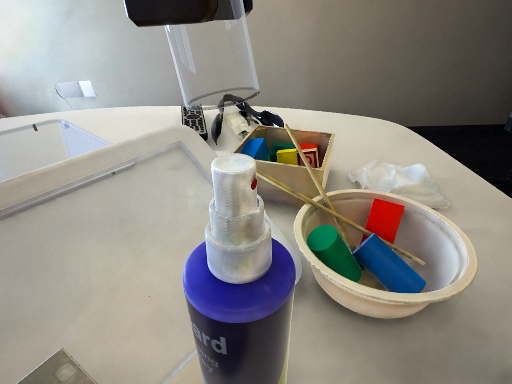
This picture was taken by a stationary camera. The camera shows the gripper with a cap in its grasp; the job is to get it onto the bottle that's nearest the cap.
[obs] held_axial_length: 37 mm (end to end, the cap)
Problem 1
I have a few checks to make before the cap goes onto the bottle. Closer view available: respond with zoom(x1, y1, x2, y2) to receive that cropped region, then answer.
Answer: zoom(80, 0, 350, 270)
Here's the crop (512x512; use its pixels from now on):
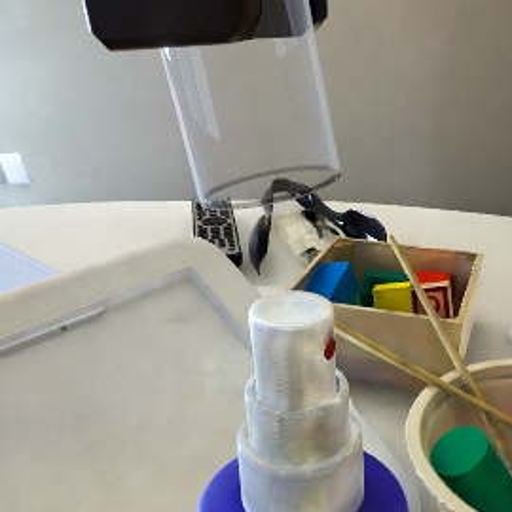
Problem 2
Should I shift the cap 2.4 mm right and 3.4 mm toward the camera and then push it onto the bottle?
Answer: Not yet. That move goes the wrong way. Tilt the cap's rear end 9.4° right and 3.4° toward the camera, pivoting on its bottom. Shift the cap 2.4 mm right and 3.4 mm away from the camera. Then slide it straight on.
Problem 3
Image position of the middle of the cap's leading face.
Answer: x=271, y=187
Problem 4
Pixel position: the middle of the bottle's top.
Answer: x=291, y=307
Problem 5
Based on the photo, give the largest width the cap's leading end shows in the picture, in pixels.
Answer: 143
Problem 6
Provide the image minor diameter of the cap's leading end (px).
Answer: 30
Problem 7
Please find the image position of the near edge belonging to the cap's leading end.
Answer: x=270, y=204
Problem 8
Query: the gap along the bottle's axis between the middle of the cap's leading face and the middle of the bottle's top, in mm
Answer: 23.1
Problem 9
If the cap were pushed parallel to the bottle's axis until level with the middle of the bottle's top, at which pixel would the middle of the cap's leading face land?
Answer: x=279, y=316
